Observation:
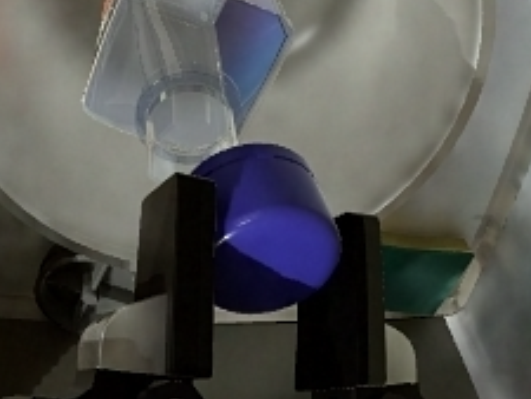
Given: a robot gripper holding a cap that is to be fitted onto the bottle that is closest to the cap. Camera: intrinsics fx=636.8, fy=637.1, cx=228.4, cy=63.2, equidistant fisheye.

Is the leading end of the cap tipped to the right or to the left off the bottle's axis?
left
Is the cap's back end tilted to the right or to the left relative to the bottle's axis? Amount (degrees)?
6.1° right
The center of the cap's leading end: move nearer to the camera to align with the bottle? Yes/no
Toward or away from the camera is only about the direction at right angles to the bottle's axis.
no
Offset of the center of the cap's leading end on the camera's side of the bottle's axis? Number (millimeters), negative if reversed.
9.5
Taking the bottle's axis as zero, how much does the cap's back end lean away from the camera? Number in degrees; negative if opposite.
2.7
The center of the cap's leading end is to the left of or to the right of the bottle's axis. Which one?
right
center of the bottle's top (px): [191, 160]
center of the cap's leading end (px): [247, 199]
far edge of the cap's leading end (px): [250, 247]
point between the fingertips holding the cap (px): [258, 205]
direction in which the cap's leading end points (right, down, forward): [-0.20, -0.49, 0.85]
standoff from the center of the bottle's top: 29.8 mm
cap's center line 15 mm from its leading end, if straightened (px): [255, 246]
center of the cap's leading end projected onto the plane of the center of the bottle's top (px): [234, 126]
